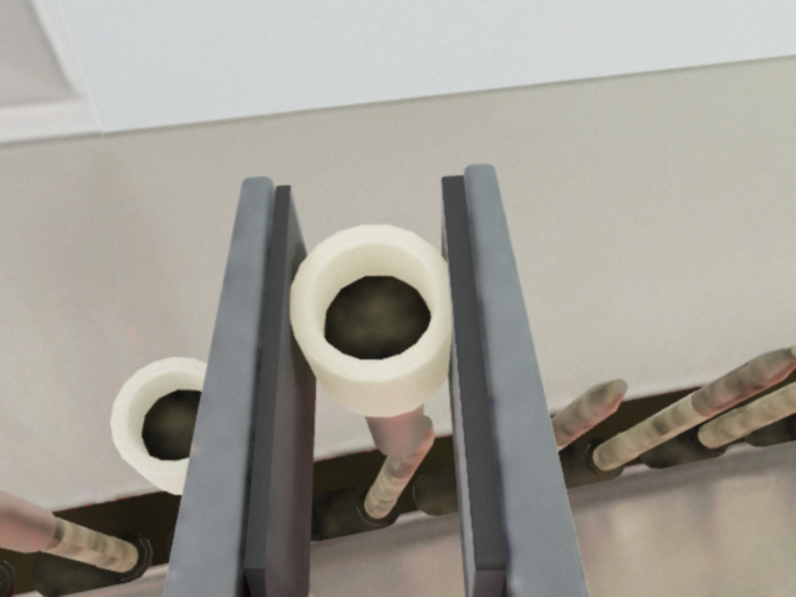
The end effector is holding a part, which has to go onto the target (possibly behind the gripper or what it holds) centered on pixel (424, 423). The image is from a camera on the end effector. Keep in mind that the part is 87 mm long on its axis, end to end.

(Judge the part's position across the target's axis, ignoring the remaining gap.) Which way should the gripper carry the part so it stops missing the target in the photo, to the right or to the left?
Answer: It should carry it to the right.

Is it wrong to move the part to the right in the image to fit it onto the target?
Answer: No

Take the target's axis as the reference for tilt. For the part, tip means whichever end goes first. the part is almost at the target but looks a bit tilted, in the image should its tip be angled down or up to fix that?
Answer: its tip should be angled down.

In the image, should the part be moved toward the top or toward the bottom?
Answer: Top

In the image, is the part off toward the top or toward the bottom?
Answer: Bottom

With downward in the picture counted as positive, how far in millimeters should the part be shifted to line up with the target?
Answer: -3.4 mm

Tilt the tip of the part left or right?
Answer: Left
